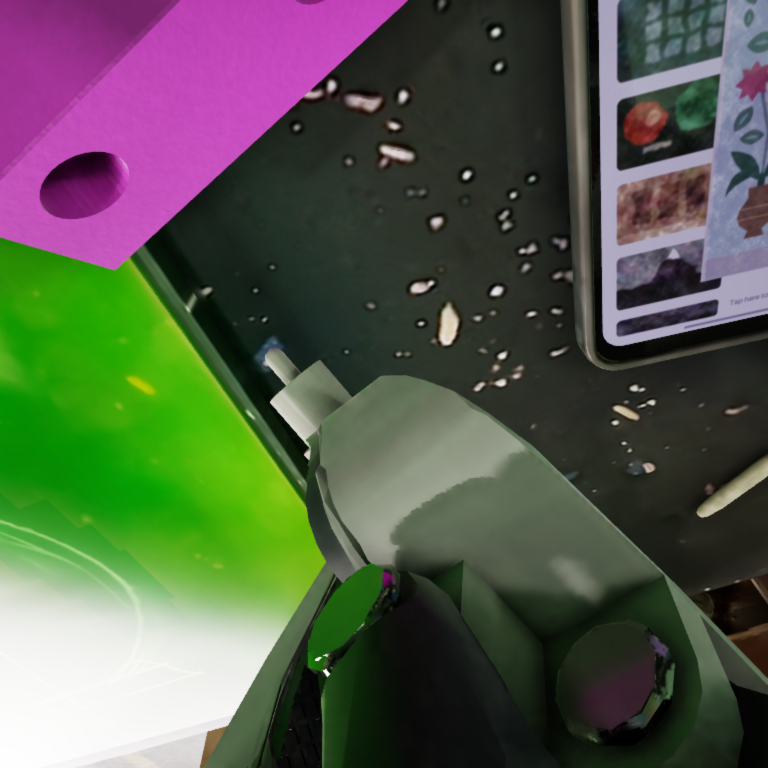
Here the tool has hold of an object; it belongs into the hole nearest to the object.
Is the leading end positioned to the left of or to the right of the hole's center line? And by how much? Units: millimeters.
Right, 7 mm
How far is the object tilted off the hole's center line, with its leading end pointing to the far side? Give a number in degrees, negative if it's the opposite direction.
-8
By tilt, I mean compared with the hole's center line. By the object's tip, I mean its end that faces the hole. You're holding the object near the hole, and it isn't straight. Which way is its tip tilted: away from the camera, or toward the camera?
toward
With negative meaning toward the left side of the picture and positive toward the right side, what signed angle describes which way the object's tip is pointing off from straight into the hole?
-5°
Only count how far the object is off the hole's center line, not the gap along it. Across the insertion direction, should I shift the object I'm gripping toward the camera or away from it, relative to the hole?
I should shift it toward the camera.
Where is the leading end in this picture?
[268, 350]
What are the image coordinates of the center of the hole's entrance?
[86, 187]
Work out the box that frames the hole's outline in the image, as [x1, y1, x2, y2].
[39, 151, 129, 218]
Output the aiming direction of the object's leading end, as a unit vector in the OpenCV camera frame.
[-0.65, -0.76, -0.04]
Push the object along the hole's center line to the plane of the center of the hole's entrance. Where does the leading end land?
[140, 177]
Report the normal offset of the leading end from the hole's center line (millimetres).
8 mm
